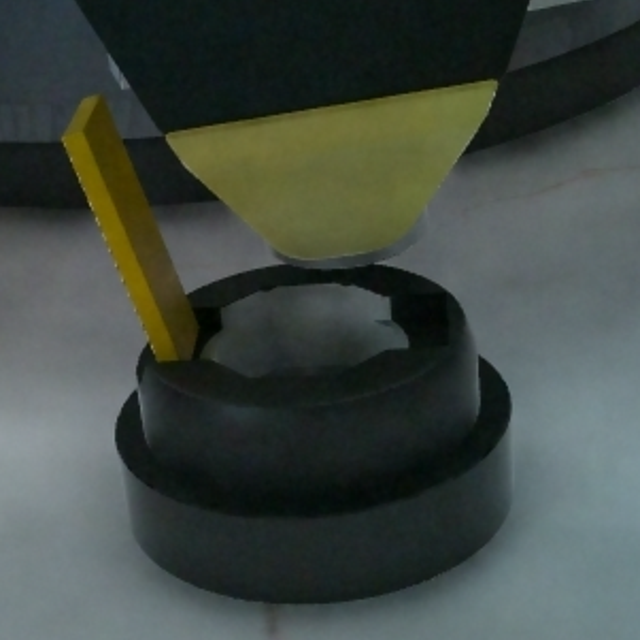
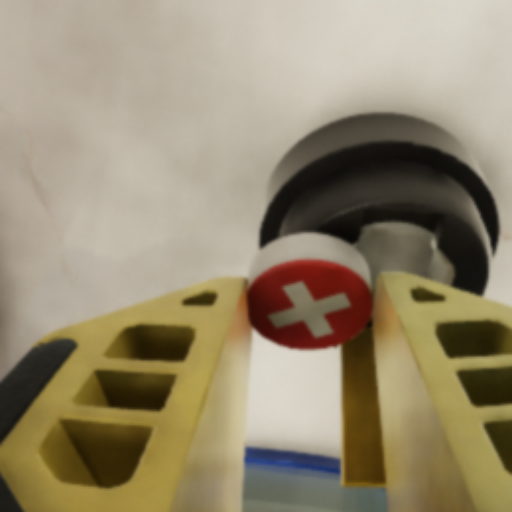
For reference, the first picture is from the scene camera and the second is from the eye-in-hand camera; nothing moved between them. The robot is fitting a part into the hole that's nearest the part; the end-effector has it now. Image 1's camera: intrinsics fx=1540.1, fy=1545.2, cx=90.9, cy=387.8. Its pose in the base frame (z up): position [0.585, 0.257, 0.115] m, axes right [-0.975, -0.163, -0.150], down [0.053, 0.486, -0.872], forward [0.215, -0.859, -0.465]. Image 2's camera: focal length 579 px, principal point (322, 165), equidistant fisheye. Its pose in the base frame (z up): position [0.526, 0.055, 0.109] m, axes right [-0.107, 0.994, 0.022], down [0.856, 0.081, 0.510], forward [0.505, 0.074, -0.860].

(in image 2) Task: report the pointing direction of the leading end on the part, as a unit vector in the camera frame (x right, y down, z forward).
[-0.03, -0.54, 0.84]
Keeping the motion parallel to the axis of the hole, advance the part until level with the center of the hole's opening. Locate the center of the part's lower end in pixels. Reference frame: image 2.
(308, 259)
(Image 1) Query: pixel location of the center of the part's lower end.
(345, 234)
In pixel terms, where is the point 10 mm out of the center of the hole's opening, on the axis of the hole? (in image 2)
(395, 316)
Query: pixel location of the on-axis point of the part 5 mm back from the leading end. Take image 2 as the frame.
(308, 298)
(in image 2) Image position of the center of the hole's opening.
(389, 280)
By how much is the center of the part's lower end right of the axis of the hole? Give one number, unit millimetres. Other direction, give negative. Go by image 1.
5.0
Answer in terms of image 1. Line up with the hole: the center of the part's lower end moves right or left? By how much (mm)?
Left, 5.0 mm
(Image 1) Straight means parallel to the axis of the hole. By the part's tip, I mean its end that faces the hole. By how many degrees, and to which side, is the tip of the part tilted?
2° to the right
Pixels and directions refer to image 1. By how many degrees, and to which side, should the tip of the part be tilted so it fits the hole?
2° to the left
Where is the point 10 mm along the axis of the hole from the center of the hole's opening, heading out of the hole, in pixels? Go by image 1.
(308, 254)
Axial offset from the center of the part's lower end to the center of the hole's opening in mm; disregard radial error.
5.4 mm
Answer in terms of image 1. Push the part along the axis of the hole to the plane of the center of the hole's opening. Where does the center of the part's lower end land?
(348, 270)
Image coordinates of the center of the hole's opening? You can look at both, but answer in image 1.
(315, 325)
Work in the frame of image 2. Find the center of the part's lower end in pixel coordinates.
(308, 278)
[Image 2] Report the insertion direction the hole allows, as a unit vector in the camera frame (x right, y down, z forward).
[-0.02, -0.51, 0.86]
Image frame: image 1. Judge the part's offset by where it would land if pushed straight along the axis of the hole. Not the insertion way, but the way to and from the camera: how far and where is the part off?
15.8 mm too far from the camera
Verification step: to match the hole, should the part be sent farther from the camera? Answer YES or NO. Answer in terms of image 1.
NO
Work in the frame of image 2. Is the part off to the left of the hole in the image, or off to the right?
It's off to the left.
